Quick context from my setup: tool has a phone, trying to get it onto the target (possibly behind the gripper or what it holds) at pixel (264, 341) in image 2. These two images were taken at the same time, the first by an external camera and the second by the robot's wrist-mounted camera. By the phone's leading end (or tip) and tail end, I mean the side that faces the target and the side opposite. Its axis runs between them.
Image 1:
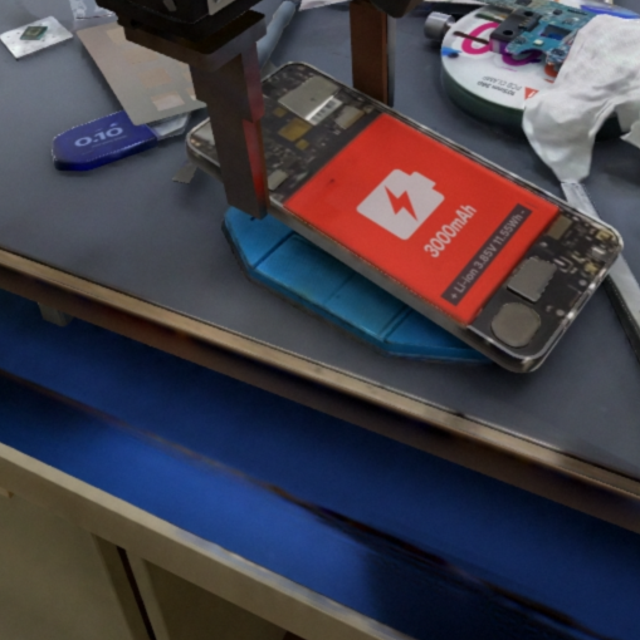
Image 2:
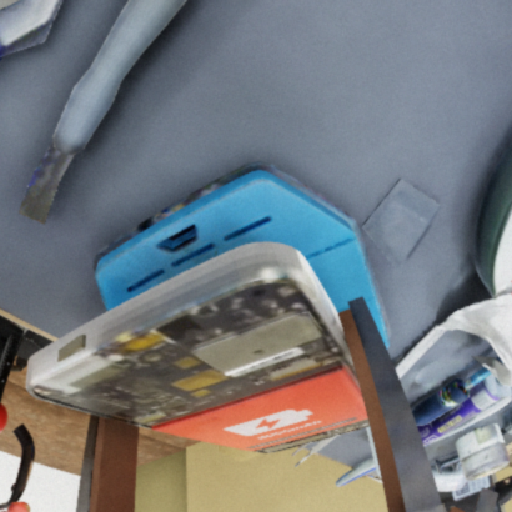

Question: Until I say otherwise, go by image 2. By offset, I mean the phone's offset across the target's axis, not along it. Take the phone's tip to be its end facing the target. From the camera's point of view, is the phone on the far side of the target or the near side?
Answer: The far side

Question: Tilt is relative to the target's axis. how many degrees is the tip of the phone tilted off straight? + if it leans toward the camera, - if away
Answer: +10°

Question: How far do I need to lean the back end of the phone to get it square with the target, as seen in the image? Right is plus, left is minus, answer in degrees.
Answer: -3°

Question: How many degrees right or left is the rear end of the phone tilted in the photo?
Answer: 3° right.

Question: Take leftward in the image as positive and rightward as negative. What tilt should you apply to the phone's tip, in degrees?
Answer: -3°
